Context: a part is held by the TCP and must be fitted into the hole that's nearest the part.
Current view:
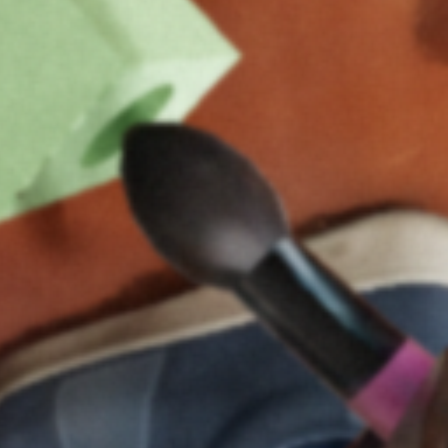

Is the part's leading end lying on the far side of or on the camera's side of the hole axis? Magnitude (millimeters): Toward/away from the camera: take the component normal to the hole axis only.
Unclear from this view: somewhere between 18.0 mm to the camera's side and 4.0 mm to the camera's side. A closer look or another angle would help.
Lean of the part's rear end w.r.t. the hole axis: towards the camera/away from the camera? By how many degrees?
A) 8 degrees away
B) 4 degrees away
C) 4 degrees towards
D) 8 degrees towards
D
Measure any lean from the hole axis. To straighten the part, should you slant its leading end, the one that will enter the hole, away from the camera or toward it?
toward
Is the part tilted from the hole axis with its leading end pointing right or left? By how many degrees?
Left, 2 degrees
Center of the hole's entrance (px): (127, 126)
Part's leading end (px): (131, 131)
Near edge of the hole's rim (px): (117, 114)
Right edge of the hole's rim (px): (174, 86)
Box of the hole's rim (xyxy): [80, 84, 174, 168]
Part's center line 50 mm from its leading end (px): (302, 301)
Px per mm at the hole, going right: 4.4
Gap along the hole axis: 3.9 mm
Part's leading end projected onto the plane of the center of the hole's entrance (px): (120, 118)
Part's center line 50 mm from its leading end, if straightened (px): (294, 309)
